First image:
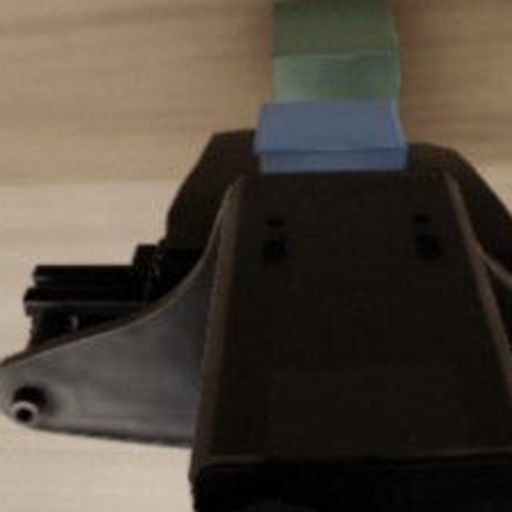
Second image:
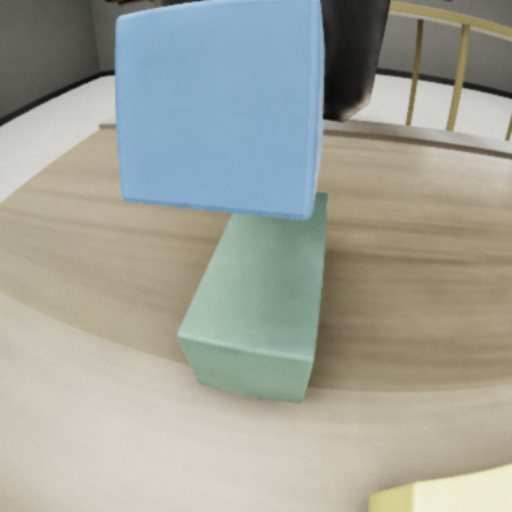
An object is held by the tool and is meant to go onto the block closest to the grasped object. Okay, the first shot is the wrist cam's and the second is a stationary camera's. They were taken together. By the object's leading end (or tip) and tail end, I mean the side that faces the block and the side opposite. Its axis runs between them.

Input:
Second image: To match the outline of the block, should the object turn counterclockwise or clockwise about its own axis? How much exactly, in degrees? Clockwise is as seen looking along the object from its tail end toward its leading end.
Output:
1° counterclockwise

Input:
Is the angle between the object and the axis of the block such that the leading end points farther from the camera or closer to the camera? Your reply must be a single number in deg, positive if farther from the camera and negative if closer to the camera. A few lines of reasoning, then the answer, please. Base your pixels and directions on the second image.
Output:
If it were straight, the object would be seen about 62° from end-on
It's seen about 78° from end-on
Its tail end leans 78 - 62 = 16° farther from the camera, so its leading end points closer to the camera
Answer: -16

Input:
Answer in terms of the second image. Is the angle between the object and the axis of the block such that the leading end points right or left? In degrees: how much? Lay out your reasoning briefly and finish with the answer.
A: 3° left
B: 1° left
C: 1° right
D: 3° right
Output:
Leading end at [256, 167]
20 mm back along its center line: [257, 77]
If it were straight, that would be at [252, 78]
The difference has a component of 4.3 px right
At about 4.84 px/mm, that's 4.3 / 4.84 = 0.9 mm
Its tail end leans asin(0.9 / 20) = 3° that way, so its leading end points left
Answer: A

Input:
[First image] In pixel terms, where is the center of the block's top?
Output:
[336, 164]

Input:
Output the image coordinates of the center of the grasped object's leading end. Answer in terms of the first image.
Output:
[327, 230]

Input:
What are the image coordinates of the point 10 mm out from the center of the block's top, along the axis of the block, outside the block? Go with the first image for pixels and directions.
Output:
[338, 190]

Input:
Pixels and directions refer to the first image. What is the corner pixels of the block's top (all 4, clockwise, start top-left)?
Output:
[269, 58], [401, 54], [391, 252], [281, 256]

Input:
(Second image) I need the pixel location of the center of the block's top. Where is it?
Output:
[270, 248]

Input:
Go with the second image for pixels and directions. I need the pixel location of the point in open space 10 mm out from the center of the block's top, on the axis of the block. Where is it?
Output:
[269, 218]

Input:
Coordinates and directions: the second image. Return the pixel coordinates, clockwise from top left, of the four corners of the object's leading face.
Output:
[119, 203], [235, 146], [322, 151], [311, 223]

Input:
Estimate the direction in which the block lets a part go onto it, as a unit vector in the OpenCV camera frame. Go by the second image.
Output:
[0.03, 0.83, 0.56]

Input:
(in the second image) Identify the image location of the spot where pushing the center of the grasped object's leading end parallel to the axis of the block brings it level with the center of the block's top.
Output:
[258, 246]

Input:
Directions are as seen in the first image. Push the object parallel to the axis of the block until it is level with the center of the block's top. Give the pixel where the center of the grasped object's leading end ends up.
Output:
[323, 164]
